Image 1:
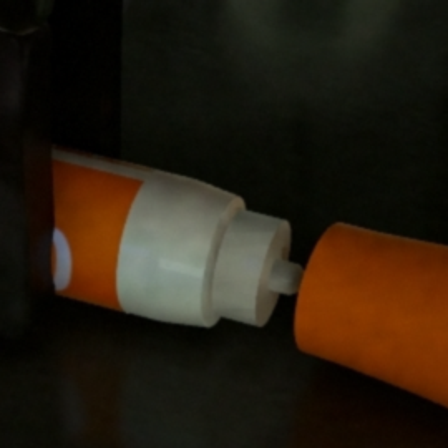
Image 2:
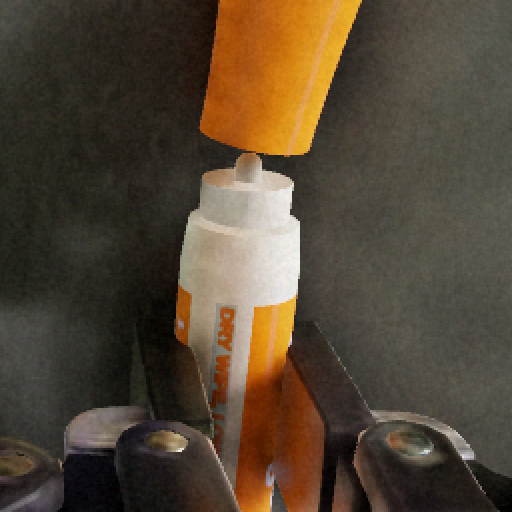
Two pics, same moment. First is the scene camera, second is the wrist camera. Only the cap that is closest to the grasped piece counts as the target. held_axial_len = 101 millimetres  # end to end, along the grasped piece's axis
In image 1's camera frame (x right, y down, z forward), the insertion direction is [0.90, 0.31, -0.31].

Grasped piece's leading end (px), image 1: x=305, y=282
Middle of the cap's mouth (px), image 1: x=322, y=287
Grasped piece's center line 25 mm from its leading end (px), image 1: x=105, y=232
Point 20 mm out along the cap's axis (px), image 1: x=170, y=243
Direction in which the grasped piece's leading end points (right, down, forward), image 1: [0.95, 0.27, -0.19]
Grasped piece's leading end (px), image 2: x=250, y=153
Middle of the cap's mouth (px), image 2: x=254, y=138
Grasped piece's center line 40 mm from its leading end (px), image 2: x=225, y=404
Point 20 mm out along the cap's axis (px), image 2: x=222, y=267
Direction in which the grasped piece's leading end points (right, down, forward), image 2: [0.01, -0.93, -0.37]
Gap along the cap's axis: 2.2 mm
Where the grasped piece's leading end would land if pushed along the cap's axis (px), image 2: x=253, y=138
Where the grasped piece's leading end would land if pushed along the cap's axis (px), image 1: x=322, y=287
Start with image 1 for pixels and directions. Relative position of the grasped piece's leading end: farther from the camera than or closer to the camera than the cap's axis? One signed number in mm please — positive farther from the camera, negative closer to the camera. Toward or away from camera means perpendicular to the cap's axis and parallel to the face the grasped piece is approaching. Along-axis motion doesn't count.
0.0
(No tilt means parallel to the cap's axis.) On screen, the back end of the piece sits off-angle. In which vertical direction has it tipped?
Down
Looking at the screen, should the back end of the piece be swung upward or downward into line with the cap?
upward
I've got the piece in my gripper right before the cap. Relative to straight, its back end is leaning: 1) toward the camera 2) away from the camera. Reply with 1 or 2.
1
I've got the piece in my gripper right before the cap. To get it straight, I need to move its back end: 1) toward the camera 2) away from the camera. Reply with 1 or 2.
2
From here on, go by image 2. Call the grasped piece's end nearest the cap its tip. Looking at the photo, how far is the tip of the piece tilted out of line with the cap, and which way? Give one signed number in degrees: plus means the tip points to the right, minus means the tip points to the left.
-8°
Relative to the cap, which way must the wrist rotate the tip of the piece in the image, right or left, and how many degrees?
Right, 8 degrees
